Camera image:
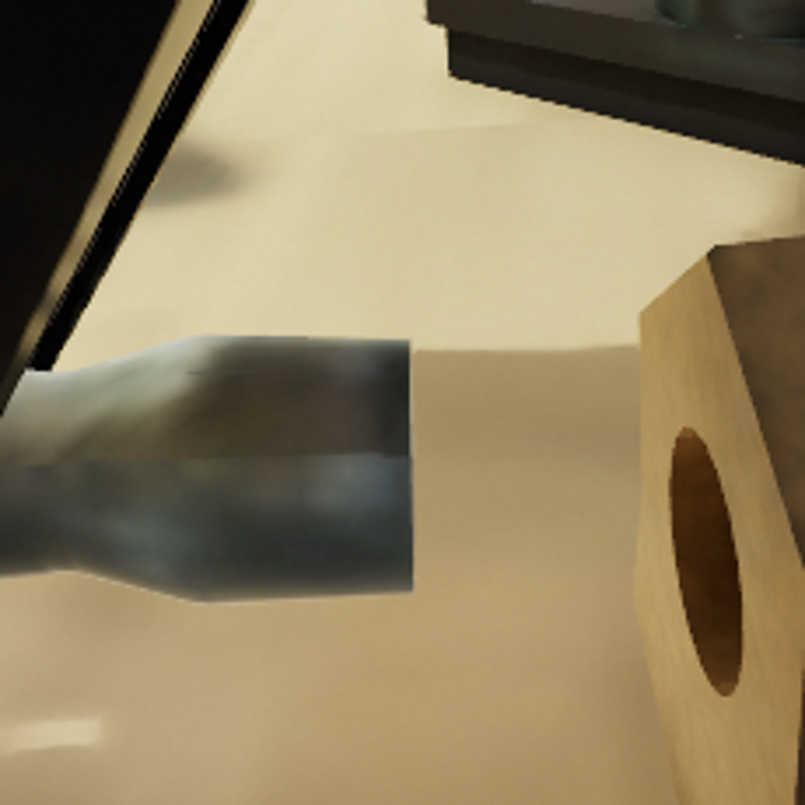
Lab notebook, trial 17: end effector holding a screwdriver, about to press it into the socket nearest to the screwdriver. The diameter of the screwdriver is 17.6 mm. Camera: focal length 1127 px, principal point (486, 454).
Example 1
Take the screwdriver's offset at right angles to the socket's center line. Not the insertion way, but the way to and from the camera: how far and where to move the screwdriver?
5.4 mm farther from the camera
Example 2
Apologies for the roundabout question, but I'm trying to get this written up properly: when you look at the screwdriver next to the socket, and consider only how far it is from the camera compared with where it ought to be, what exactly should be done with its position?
Move it farther from the camera
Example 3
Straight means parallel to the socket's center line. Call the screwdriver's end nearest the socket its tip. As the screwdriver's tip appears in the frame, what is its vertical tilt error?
Tip tilted down
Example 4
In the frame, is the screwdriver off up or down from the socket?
up
